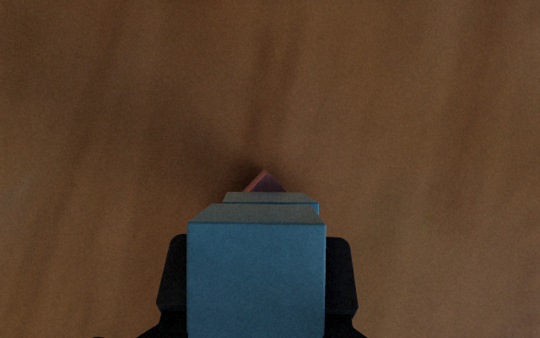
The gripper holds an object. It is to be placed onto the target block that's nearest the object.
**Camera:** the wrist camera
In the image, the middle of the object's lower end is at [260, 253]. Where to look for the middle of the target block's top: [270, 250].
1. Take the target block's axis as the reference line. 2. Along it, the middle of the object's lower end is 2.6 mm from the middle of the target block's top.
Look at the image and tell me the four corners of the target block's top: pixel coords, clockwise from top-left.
[221, 201], [319, 201], [318, 298], [220, 300]
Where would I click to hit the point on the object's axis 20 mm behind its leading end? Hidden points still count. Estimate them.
[257, 276]
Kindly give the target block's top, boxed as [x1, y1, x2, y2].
[220, 201, 319, 300]
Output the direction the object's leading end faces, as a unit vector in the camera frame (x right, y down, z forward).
[0.01, -0.04, 1.00]
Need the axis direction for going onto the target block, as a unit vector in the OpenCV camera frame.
[-0.07, -0.04, 1.00]
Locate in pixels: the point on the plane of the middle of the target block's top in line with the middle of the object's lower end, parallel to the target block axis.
[260, 251]
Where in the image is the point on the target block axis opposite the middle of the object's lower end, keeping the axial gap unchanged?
[270, 253]
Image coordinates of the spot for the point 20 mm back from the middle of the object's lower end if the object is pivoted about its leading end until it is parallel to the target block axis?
[264, 276]
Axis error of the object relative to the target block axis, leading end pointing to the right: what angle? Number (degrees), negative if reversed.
+4.5
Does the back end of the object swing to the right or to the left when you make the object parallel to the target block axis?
right
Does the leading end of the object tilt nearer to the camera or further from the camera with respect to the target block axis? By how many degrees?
further, 1.0°
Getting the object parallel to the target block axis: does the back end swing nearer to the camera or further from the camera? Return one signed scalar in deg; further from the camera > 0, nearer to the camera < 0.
+1.0
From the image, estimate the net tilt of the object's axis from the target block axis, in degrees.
4.6°
